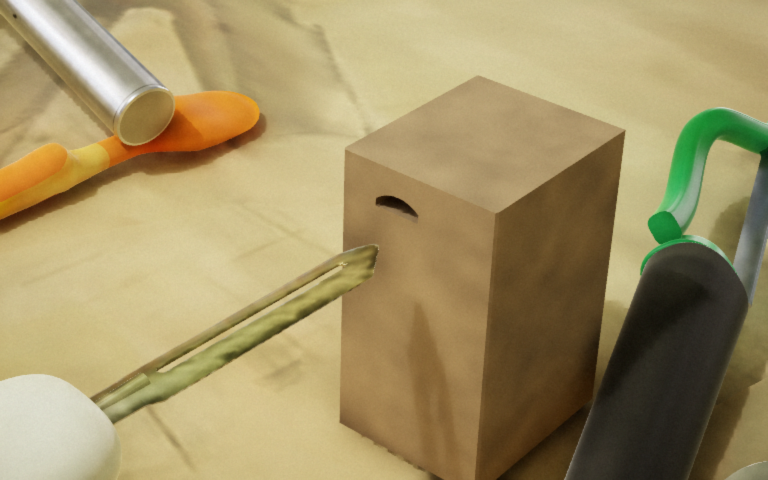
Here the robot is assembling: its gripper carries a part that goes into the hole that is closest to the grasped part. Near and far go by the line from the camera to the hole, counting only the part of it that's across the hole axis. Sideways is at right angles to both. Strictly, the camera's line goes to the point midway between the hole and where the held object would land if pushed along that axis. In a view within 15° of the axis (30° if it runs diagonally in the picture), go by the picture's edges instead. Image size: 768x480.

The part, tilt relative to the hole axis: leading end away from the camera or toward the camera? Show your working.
Leading end at (377,245)
50 mm back along its center line: (180,370)
If it were straight, that would be at (191,361)
The difference has a component of 14.6 px away from the camera
At about 3.25 px/mm, that's 14.6 / 3.25 = 4.5 mm
Its tail end leans asin(4.5 / 50) = 5° that way, so its leading end points toward the camera
Final answer: toward
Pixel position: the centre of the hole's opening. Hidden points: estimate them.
(396,206)
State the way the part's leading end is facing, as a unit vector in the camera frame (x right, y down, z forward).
[0.68, -0.43, 0.60]
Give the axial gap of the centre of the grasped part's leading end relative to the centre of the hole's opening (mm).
8.3 mm
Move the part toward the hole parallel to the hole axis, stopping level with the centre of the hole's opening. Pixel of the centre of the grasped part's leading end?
(404,229)
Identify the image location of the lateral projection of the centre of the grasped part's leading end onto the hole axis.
(369,222)
